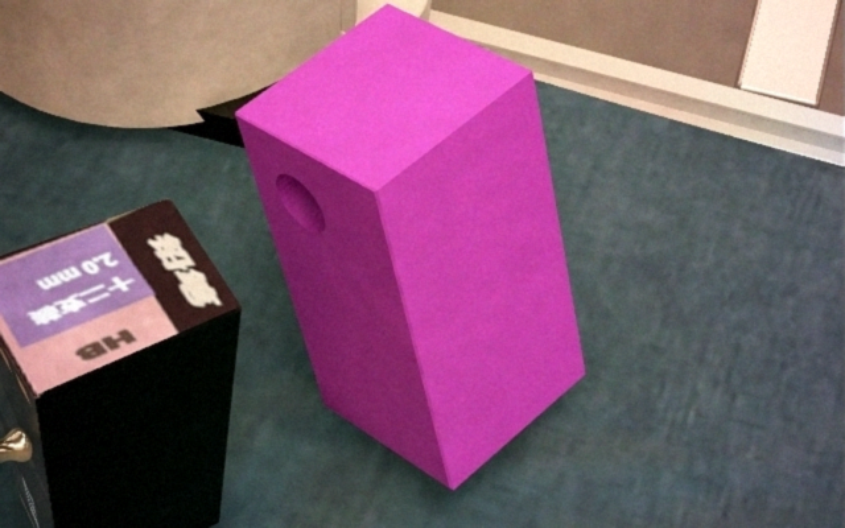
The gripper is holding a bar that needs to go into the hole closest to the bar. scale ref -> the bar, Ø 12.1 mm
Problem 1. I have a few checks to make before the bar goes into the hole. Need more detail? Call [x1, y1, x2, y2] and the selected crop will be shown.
[0, 48, 480, 528]
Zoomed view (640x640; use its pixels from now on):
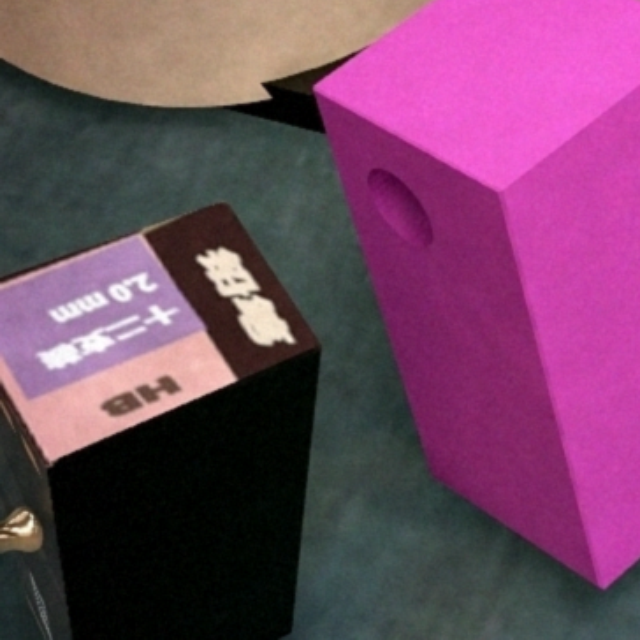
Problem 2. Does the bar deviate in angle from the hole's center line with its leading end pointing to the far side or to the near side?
far side
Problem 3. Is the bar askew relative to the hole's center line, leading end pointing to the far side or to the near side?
far side
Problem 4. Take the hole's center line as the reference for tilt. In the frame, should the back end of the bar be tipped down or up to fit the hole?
down
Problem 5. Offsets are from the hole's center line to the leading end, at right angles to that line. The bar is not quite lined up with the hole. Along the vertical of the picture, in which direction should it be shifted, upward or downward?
Upward
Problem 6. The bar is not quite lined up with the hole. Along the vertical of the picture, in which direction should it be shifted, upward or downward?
Upward
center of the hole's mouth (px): [400, 208]
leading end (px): [36, 526]
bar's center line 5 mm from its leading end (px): [10, 534]
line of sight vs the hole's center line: 66°
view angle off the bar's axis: 68°
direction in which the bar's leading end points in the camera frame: [0.80, -0.22, 0.57]
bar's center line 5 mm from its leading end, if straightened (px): [14, 543]
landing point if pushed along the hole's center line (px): [414, 237]
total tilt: 22°
